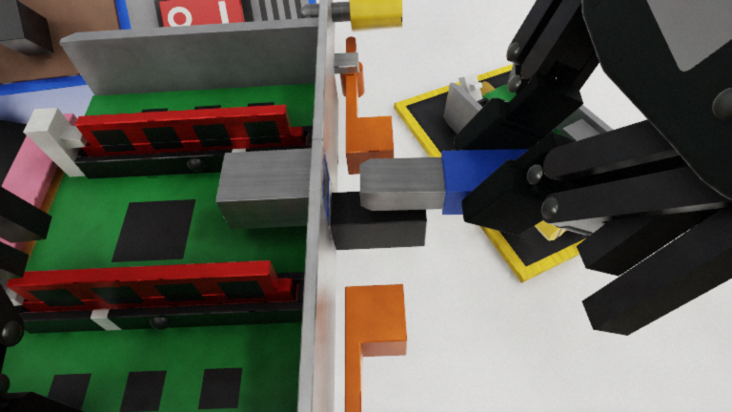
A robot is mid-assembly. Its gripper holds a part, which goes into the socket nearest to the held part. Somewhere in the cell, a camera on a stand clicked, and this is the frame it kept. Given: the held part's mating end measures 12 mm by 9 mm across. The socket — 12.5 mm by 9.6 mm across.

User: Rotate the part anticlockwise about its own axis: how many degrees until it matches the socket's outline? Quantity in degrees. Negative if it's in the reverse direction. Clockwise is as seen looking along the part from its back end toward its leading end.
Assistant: -2

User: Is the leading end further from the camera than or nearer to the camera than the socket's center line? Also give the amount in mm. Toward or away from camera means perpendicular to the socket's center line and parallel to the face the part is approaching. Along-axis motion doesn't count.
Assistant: Unclear from this view: somewhere between 1.0 mm nearer and 9.0 mm further. I'd look again from closer, or from another side.

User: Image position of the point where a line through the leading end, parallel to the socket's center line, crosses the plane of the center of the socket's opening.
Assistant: (327, 186)

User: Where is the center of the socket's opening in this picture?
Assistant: (326, 185)

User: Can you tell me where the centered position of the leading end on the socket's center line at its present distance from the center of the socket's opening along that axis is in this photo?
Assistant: (359, 184)

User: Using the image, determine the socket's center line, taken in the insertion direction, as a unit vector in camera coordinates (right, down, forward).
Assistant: [-1.00, 0.04, 0.04]

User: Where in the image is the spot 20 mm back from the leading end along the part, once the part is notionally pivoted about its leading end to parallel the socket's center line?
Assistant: (431, 181)

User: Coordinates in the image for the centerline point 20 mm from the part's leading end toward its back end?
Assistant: (431, 183)

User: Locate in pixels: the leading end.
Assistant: (360, 185)

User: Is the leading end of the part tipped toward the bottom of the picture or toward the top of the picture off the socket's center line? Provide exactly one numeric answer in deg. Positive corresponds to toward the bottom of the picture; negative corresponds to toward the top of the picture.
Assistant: -1

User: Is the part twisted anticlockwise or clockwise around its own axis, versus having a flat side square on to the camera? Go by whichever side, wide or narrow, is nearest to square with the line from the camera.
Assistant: clockwise

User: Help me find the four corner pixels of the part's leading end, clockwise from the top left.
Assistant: (359, 160), (360, 177), (360, 209), (359, 193)

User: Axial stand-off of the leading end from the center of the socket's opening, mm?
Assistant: 9.4 mm

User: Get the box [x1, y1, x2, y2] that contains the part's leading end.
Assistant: [359, 160, 360, 209]
